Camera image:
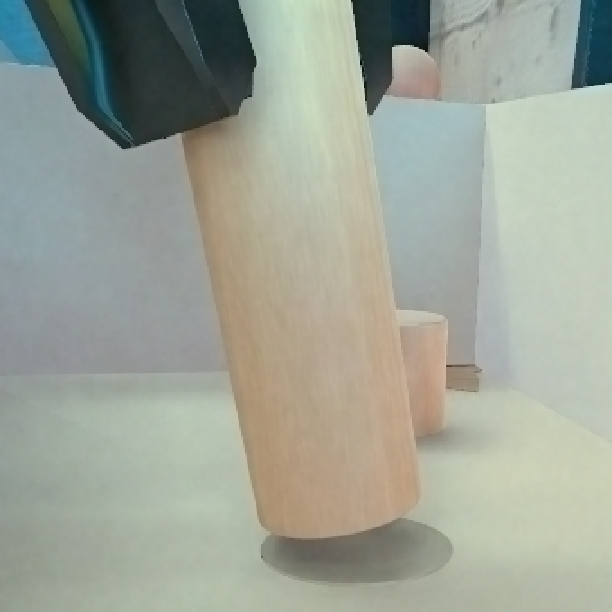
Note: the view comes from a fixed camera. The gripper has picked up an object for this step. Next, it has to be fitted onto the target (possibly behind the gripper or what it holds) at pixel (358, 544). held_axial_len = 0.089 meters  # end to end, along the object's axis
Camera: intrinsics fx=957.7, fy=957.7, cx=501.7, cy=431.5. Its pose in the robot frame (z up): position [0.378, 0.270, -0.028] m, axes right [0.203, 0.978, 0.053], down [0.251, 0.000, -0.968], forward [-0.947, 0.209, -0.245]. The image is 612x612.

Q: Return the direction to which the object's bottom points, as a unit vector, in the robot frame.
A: [-0.03, 0.17, -0.98]
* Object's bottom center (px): [341, 505]
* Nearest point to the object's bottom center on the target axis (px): [358, 509]
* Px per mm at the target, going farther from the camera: 2.0
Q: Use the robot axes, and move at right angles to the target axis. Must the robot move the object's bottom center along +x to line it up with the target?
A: Yes
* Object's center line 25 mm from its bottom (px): [318, 371]
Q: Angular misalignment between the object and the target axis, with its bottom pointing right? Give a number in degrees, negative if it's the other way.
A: 10
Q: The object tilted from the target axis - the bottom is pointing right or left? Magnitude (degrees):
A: 10 degrees right
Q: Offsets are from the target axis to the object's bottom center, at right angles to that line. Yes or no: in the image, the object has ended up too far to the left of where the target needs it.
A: Yes
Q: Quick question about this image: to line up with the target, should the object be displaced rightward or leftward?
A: It should be displaced rightward.
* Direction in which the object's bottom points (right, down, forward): [0.11, 0.95, 0.30]
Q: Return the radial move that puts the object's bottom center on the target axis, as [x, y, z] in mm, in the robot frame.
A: [2.2, 2.8, 0.0]
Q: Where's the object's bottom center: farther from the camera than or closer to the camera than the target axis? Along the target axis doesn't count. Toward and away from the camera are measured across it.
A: Farther
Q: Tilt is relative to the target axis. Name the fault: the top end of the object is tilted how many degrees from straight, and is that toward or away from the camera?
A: 2 degrees toward the camera
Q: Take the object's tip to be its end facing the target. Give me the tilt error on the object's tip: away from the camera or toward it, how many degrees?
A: Away from the camera, 2°
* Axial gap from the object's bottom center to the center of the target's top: 6.7 mm
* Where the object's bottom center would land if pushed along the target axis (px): [341, 540]
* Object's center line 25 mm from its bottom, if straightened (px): [343, 368]
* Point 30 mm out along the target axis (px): [360, 380]
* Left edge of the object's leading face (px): [259, 518]
